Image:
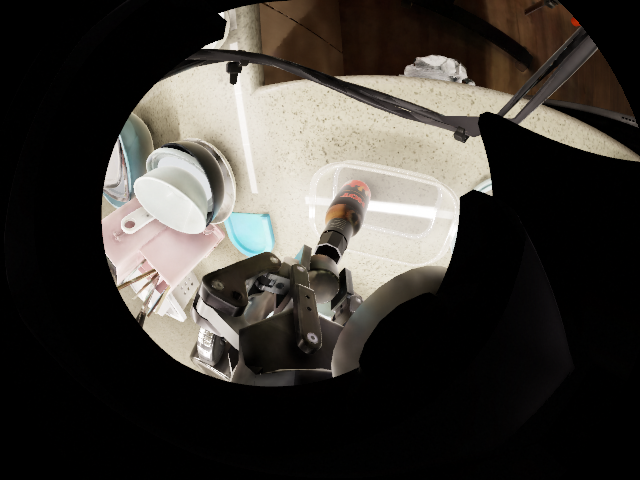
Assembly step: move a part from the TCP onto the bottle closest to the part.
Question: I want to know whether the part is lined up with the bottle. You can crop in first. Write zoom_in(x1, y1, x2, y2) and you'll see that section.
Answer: zoom_in(270, 220, 370, 320)
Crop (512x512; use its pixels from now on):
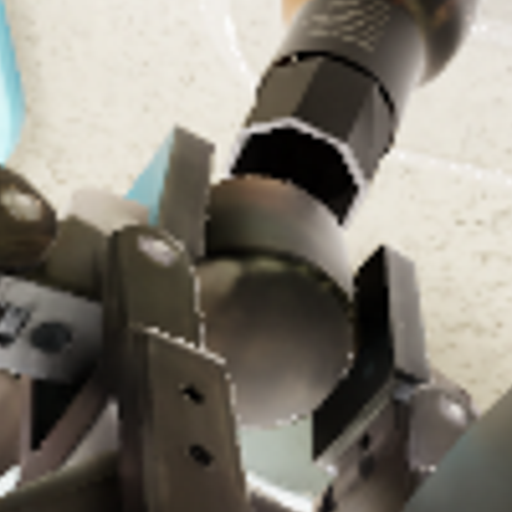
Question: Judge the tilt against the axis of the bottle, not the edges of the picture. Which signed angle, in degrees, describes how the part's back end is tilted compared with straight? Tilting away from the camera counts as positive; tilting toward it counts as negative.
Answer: -19°
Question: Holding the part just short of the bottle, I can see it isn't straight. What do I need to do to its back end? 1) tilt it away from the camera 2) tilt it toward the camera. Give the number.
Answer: 1
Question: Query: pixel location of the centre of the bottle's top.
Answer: [294, 180]
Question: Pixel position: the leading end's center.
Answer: [248, 265]
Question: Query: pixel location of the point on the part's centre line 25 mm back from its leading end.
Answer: [248, 348]
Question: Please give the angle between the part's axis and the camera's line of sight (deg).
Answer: 30°
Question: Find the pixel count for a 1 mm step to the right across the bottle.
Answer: 5.4
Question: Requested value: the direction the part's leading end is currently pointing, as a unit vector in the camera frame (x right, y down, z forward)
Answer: [0.00, -0.38, 0.93]
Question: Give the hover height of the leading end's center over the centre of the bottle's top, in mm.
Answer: 27.1 mm
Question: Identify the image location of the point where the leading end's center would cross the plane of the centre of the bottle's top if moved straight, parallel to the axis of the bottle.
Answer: [294, 170]
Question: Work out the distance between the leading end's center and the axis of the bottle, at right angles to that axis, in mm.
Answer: 2.5 mm
